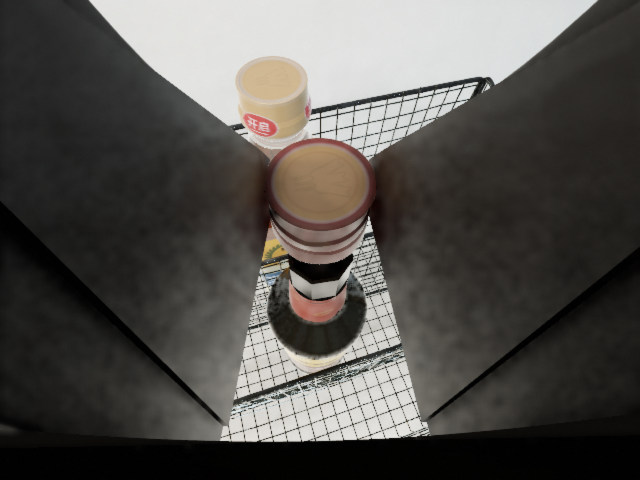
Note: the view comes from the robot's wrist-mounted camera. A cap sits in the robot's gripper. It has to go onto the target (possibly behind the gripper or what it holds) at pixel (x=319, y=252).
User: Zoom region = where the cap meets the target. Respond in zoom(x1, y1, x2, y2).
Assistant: zoom(210, 150, 390, 330)
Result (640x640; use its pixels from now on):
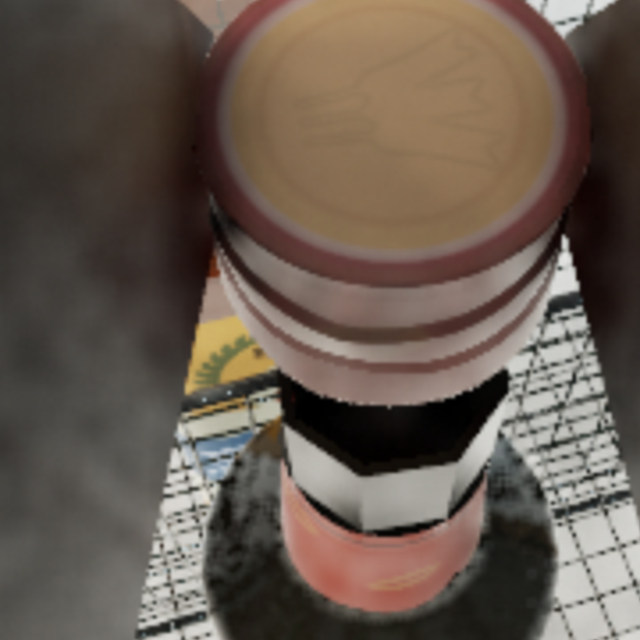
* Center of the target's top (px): [390, 362]
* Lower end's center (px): [388, 260]
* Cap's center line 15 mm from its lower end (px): [390, 174]
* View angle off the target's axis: 25 degrees
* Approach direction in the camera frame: [-0.02, 0.45, 0.89]
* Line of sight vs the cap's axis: 29 degrees
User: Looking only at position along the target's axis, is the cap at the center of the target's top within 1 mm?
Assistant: No
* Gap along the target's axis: 0.0183 m
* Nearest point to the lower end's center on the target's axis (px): [393, 283]
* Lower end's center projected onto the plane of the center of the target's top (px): [386, 342]
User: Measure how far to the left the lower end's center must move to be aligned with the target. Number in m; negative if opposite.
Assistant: -0.0005
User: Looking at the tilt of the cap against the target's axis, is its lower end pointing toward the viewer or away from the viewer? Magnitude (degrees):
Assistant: Away, 1 degree
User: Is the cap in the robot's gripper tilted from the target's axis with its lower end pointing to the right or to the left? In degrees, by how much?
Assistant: 0 degrees
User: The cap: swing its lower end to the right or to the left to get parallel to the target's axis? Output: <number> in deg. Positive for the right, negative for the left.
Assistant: 0
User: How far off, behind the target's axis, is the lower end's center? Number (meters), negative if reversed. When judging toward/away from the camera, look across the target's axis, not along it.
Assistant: +0.0025
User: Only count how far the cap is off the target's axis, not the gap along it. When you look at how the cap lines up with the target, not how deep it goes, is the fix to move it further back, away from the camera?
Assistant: No
